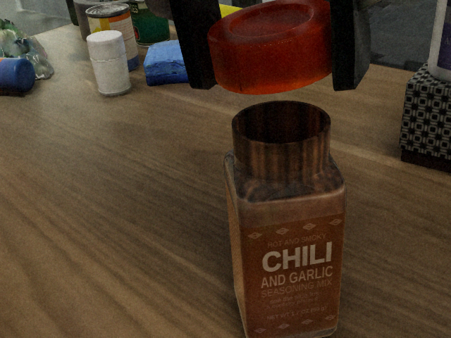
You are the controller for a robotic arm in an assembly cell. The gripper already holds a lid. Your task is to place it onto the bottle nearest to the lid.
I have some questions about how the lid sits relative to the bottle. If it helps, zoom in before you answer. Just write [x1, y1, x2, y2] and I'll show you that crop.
[170, 0, 360, 190]
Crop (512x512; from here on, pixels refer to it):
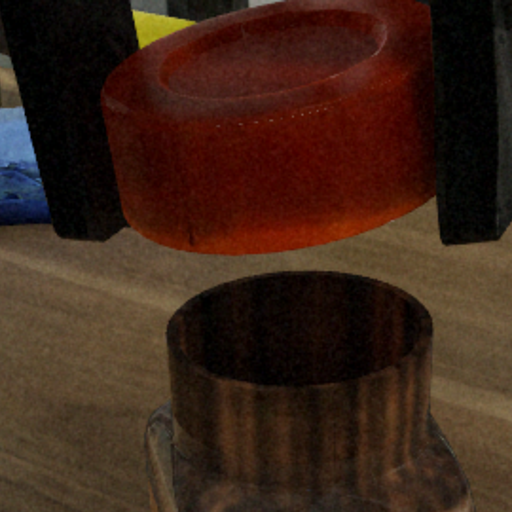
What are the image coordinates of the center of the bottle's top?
(298, 325)
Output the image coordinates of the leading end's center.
(290, 174)
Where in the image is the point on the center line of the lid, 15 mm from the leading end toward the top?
(272, 62)
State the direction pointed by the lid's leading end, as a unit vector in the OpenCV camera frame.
[0.21, 0.81, 0.55]
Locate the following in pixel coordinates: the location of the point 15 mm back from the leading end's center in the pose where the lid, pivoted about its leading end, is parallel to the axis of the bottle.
(287, 58)
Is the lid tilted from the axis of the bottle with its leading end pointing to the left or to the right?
Right
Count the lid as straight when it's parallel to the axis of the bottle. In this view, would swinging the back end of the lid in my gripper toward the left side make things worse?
Yes
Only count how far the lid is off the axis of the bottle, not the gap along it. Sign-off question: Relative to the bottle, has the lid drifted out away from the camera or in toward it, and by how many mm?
In toward the camera, 1.6 mm
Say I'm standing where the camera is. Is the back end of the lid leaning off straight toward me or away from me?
Toward
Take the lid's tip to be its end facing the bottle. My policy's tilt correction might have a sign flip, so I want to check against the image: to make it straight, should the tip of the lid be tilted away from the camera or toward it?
The tip should be tilted toward the camera.
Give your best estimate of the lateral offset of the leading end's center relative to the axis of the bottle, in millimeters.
1.8 mm
